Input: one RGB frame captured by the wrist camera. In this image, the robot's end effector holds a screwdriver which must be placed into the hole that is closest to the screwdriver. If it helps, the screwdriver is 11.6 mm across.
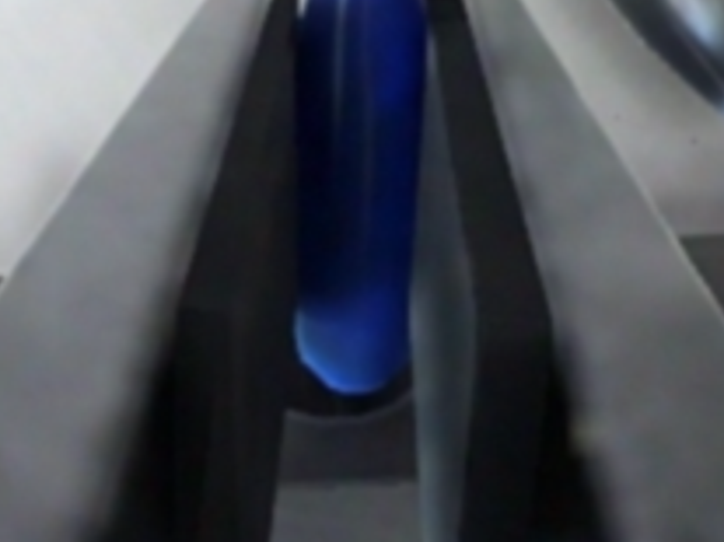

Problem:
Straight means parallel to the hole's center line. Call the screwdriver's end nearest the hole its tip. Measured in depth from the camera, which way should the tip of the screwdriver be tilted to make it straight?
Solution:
Toward the camera
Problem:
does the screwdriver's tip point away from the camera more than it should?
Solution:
yes
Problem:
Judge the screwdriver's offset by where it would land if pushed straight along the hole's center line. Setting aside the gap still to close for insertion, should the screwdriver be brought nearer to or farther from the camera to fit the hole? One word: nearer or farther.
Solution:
farther
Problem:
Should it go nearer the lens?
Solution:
No
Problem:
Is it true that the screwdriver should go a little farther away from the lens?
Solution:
Yes
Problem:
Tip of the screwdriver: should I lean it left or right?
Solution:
Right.
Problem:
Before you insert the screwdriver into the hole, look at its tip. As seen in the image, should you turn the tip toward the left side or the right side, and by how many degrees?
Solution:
The right side, 5 degrees
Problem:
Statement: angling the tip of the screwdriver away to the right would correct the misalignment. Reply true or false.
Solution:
true
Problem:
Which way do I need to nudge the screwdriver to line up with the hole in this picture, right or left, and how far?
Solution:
Left, 1 mm
